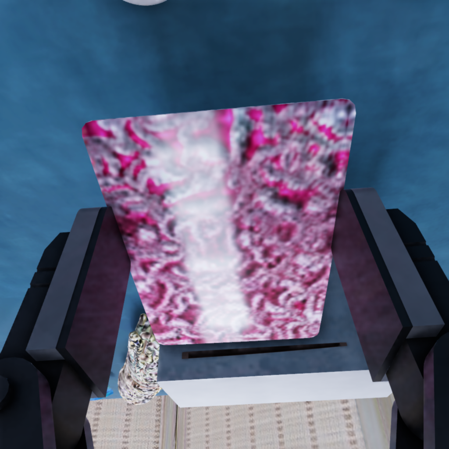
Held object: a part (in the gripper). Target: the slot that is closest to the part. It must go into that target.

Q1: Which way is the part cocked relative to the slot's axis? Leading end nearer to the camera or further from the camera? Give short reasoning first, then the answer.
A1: If it were straight, the part would be seen about 20° from end-on
It's seen about 31° from end-on
Its rear end leans 31 - 20 = 11° further from the camera, so its leading end points nearer to the camera
Answer: nearer

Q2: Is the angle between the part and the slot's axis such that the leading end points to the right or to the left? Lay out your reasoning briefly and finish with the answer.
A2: Leading end at (237, 341)
50 mm back along its center line: (228, 237)
If it were straight, that would be at (223, 269)
The difference has a component of 6.8 px to the right
At about 3.94 px/mm, that's 6.8 / 3.94 = 1.7 mm
Its rear end leans asin(1.7 / 50) = 2° that way, so its leading end points to the left
Answer: left

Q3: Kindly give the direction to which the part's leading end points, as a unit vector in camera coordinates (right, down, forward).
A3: [0.07, 0.75, 0.65]

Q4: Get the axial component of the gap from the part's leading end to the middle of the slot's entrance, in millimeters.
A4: 12.5

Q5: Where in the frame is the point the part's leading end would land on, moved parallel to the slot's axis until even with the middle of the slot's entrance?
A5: (239, 352)

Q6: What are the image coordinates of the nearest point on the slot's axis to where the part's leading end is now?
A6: (263, 338)
